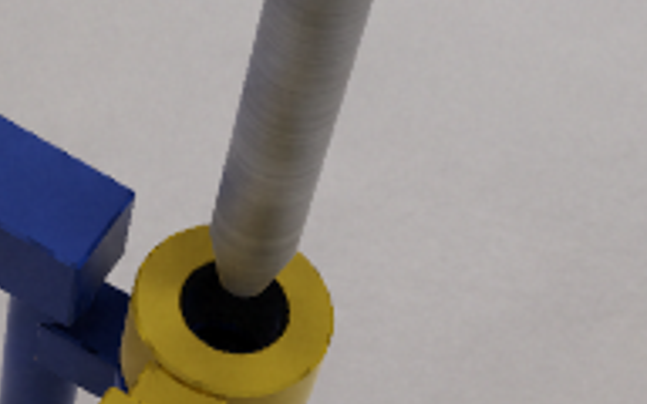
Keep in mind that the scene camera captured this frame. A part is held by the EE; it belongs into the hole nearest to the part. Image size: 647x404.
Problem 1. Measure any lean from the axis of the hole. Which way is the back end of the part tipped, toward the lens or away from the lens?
Away from the lens

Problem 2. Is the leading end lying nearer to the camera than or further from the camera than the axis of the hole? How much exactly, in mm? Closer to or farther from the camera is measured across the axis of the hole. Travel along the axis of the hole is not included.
1.6 mm further

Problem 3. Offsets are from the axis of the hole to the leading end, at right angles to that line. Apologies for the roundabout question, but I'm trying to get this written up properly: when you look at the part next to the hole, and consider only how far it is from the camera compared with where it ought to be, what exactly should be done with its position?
Move it closer to the camera

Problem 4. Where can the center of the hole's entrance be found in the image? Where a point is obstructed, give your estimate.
(234, 306)

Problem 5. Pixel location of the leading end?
(243, 276)

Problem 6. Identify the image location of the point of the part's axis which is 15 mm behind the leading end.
(279, 142)

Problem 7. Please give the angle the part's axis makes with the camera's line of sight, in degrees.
35

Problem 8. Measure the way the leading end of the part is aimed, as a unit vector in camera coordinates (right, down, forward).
[-0.28, 0.44, 0.85]

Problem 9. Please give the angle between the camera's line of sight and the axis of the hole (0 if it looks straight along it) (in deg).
33

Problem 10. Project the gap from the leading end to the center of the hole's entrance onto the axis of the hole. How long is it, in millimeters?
1.4 mm

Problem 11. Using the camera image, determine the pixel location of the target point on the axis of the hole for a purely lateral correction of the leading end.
(237, 295)

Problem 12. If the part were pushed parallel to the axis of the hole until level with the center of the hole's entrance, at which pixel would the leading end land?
(240, 287)
